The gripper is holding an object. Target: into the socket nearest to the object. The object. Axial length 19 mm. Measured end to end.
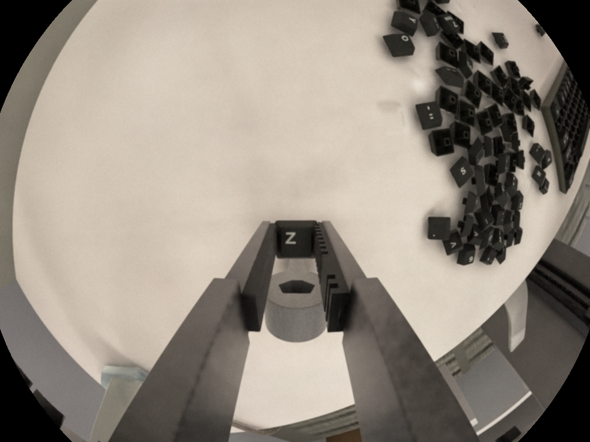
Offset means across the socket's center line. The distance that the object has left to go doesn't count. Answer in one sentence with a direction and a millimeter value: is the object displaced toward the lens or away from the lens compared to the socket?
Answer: It is displaced 6.6 mm toward the lens.
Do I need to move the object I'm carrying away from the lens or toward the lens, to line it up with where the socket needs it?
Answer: I need to move it away from the lens.
